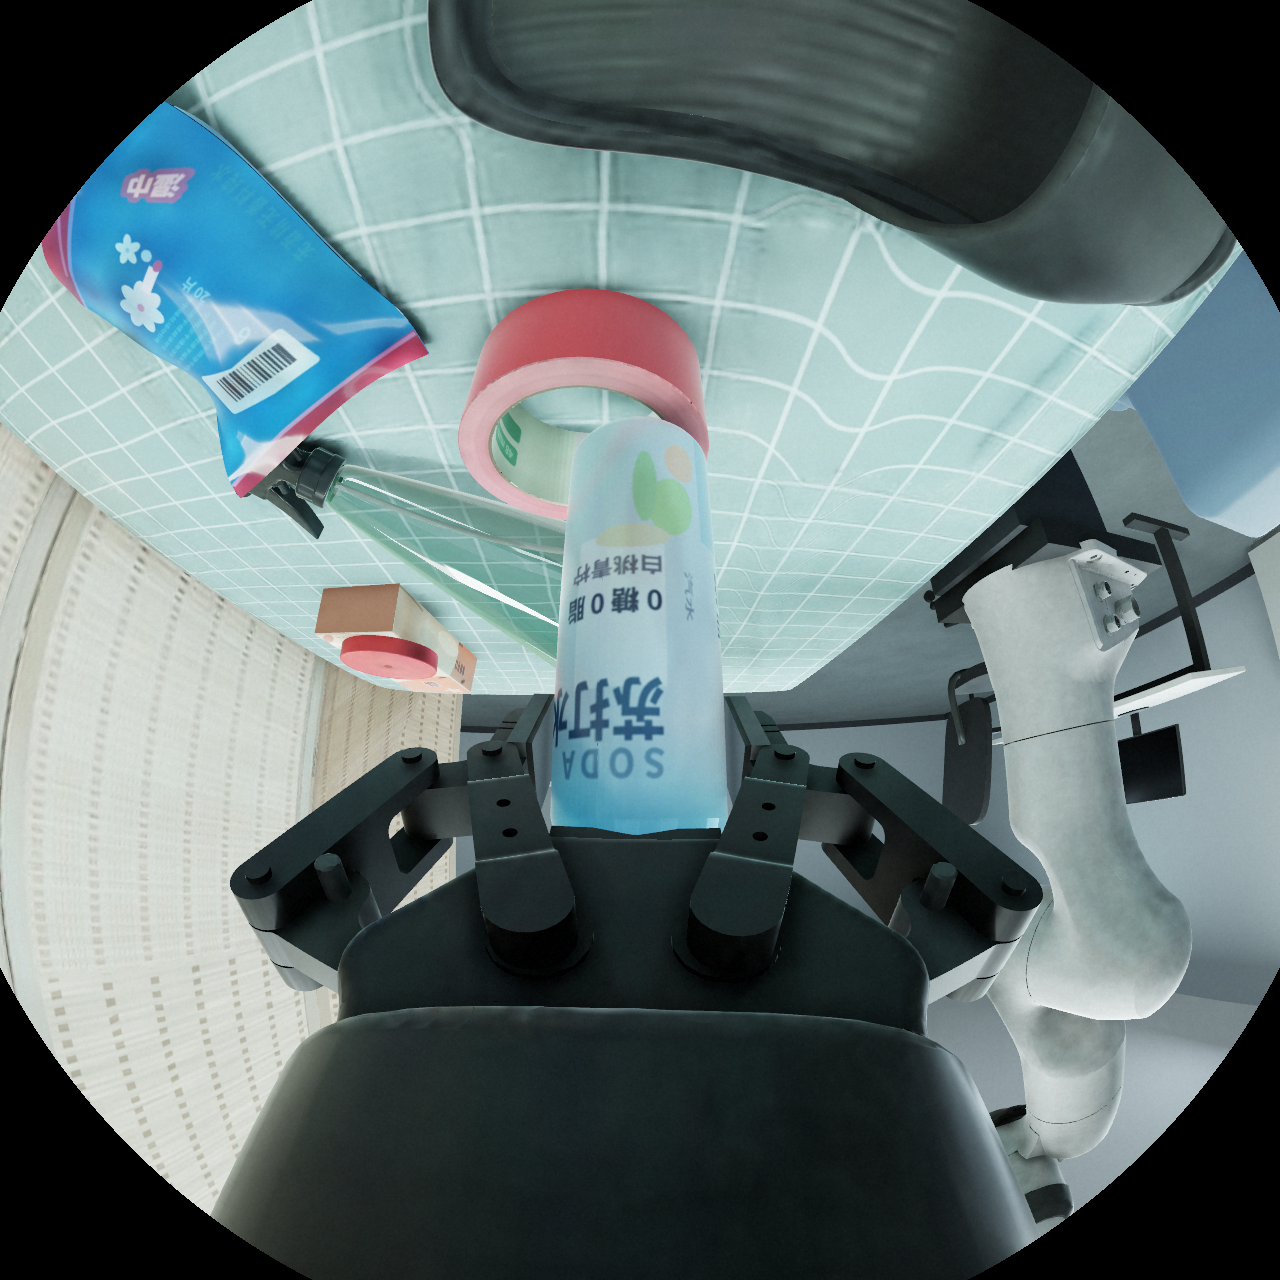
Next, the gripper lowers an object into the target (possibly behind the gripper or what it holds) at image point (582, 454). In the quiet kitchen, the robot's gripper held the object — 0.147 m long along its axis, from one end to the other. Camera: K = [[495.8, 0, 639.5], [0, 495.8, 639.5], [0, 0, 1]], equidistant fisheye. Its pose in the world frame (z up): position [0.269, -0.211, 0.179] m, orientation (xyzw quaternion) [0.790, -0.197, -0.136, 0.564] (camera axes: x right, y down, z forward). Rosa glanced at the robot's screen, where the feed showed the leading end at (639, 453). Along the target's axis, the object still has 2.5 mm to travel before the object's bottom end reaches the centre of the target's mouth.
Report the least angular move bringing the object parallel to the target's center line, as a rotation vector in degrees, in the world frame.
[1, 0, 0]

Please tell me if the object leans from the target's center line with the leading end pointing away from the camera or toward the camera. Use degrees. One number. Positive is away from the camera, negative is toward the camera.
1

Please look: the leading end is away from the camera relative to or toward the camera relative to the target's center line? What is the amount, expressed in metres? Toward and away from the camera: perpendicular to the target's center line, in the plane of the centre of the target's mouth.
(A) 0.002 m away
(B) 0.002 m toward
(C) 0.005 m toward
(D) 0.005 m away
C

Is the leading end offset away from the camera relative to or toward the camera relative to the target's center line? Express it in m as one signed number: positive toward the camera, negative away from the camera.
0.005

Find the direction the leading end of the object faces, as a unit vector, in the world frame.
[0.00, -0.02, -1.00]

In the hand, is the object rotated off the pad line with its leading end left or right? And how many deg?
Left, 1 degree

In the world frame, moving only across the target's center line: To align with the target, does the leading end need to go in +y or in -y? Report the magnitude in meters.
+y, 0.008 m

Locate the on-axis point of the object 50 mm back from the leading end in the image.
(639, 563)

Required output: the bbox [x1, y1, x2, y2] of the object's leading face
[583, 413, 695, 487]

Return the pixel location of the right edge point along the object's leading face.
(694, 456)

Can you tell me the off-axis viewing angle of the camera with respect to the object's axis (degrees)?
48 degrees

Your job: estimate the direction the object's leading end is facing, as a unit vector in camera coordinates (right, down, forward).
[0.00, -0.94, 0.35]

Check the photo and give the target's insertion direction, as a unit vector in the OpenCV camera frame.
[-0.01, -0.94, 0.33]

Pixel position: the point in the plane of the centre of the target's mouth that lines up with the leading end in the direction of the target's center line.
(639, 448)
